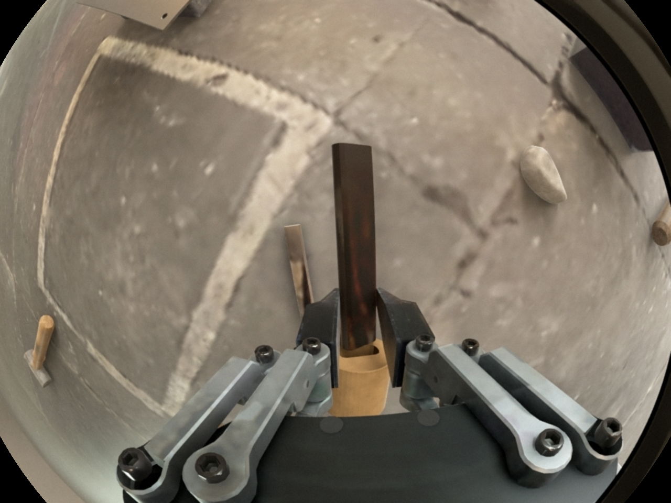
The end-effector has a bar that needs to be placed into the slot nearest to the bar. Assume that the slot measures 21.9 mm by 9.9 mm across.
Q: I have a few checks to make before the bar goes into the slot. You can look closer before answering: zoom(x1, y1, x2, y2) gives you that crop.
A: zoom(270, 200, 440, 370)
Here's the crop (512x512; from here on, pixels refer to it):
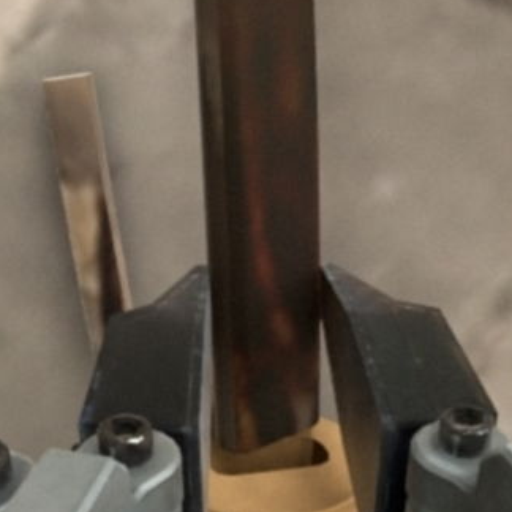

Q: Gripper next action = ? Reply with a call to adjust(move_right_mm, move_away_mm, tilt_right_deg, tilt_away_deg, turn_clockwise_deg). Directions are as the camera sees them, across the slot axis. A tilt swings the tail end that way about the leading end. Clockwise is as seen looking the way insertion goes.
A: adjust(0.2, -4.8, 5, 2, 19)

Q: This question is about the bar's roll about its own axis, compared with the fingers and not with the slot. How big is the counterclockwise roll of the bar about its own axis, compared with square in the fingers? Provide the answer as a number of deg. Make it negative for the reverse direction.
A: 34

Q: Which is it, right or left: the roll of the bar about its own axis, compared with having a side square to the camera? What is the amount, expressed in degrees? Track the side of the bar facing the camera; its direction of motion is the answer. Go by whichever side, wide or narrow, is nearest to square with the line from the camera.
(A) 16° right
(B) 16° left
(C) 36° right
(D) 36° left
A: C

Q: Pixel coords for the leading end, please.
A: (268, 430)

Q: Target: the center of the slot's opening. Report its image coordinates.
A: (267, 455)

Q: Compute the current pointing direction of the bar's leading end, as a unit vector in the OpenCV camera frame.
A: [0.05, 0.98, 0.20]

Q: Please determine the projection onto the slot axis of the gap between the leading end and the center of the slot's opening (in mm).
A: 2 mm

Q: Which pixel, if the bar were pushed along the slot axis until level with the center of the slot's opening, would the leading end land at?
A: (267, 441)

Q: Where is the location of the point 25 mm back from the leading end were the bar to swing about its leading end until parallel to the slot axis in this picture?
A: (278, 301)
